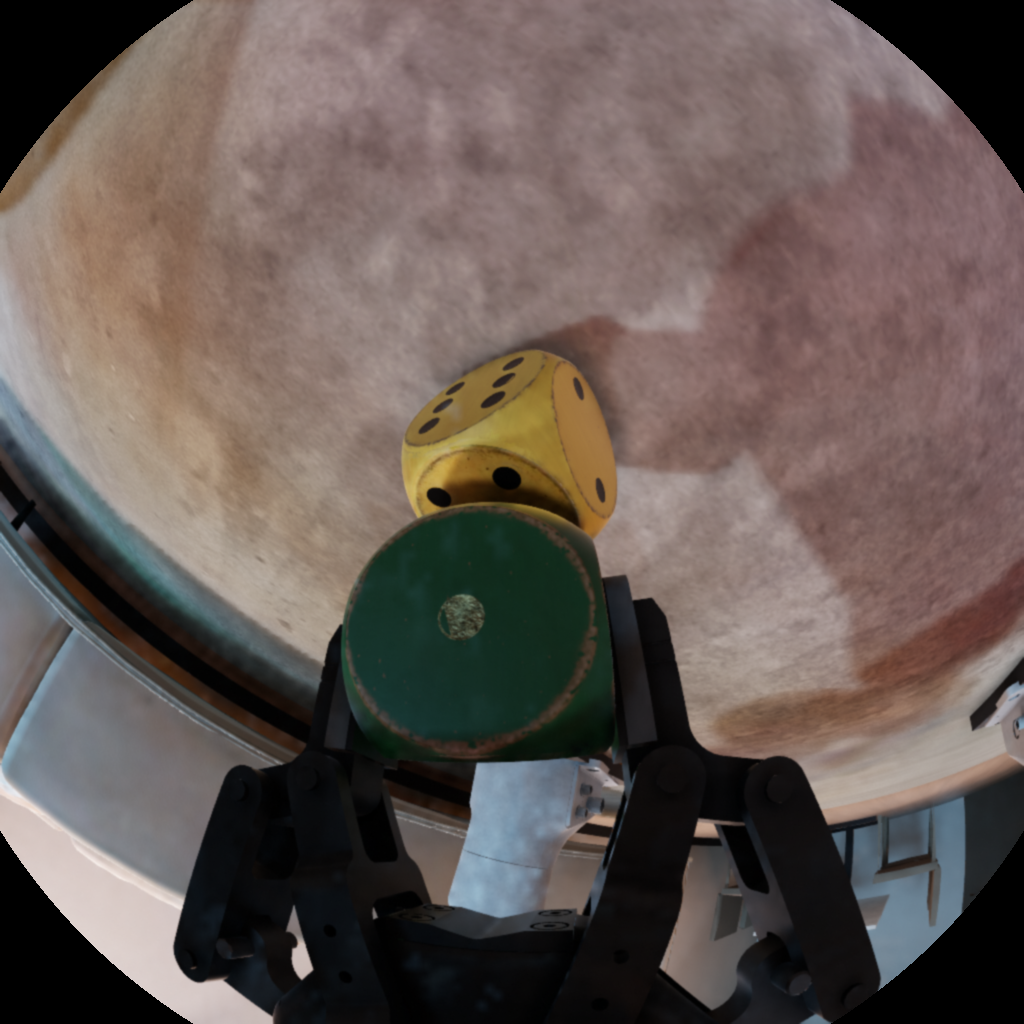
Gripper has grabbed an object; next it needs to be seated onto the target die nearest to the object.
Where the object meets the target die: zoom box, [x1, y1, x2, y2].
[260, 340, 770, 850]
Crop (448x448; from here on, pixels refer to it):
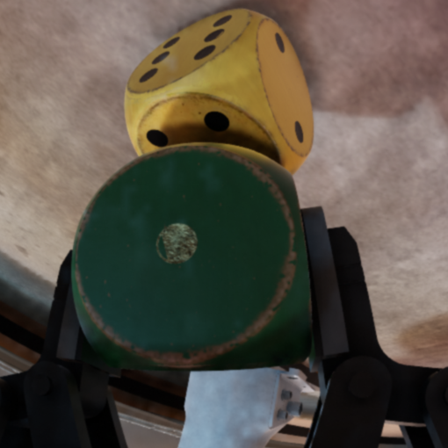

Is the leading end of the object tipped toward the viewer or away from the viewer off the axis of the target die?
Toward

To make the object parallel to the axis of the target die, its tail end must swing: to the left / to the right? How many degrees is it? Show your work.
Leading end at (201, 187)
30 mm back along its center line: (203, 293)
If it were straight, that would be at (168, 282)
The difference has a component of 38.0 px to the right
At about 4.09 px/mm, that's 38.0 / 4.09 = 9.3 mm
Its tail end leans asin(9.3 / 30) = 18° that way, so its leading end points to the left
Answer: 18° left

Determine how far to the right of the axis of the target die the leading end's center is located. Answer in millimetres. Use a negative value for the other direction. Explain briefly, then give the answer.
Leading end at (201, 187), target die at (203, 155)
Gap along the axis ≈ 9.7 mm
Pushed straight on, it lands at (210, 163)
Its miss has a component of 8.6 px to the right
Scale that way ≈ 3.36 px/mm
Offset = 8.6 / 3.36 = 2.6 mm
Answer: +2.6

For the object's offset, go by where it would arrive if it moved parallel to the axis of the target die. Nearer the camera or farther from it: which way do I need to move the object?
Nearer the camera.

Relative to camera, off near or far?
Far
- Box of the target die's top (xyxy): [129, 89, 284, 204]
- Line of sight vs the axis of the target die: 49°
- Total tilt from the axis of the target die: 19°
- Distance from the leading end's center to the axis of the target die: 3.3 mm
